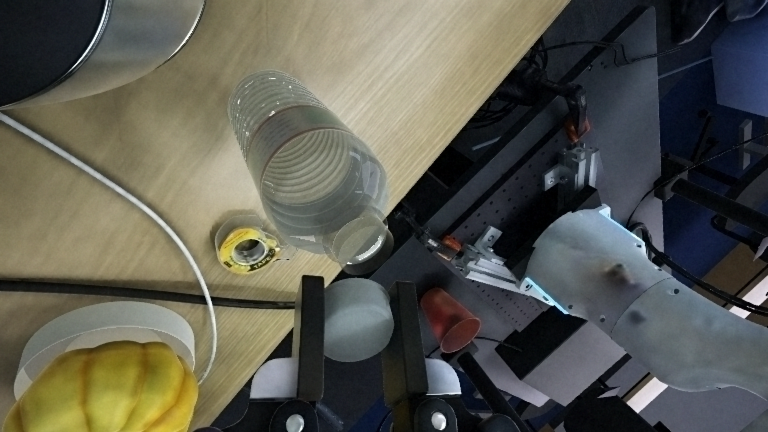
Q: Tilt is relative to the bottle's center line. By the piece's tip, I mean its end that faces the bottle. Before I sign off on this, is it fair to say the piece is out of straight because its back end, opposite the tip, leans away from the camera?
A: No
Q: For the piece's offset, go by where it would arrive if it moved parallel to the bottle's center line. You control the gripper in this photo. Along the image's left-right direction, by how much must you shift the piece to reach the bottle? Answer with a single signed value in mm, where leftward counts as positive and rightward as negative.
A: -17 mm
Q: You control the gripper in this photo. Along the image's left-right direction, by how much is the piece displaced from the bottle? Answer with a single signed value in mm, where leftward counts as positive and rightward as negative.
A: +17 mm
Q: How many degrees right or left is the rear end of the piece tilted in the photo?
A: 11.4° left.
